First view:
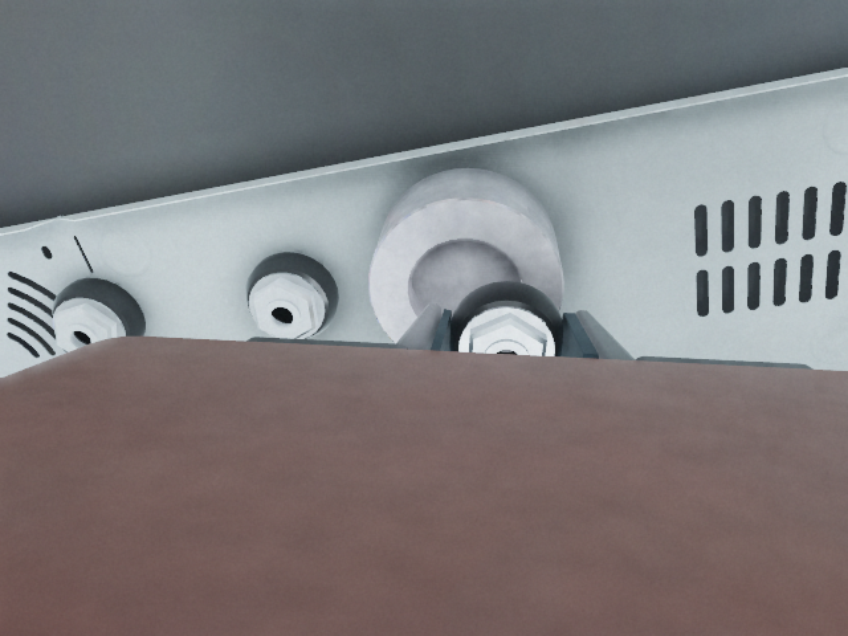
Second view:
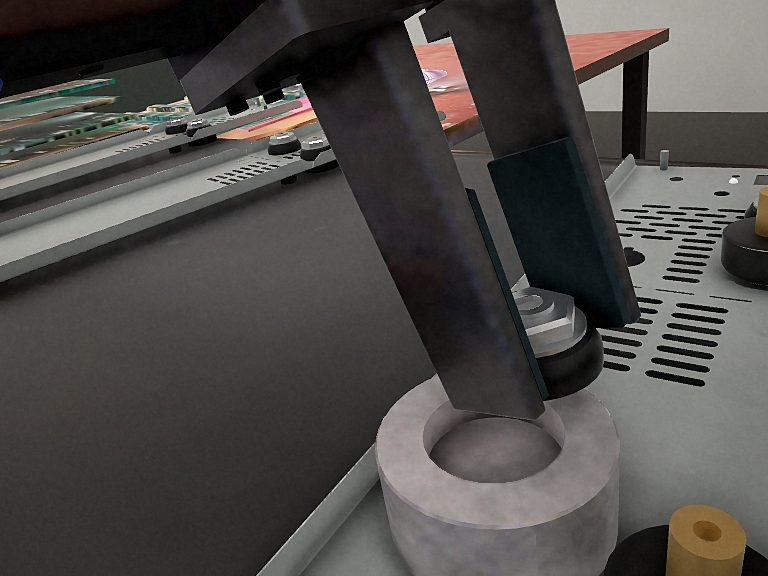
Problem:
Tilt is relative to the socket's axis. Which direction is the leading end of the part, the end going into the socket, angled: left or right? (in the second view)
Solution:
right
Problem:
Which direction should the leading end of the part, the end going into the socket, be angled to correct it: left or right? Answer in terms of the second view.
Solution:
left
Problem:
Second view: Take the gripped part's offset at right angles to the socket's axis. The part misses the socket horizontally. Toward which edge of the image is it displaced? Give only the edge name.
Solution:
right
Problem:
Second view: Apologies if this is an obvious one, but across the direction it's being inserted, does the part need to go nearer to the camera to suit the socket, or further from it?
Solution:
nearer
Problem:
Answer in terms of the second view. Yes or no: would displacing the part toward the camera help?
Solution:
Yes
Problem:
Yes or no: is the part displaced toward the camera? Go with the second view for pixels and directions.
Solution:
No
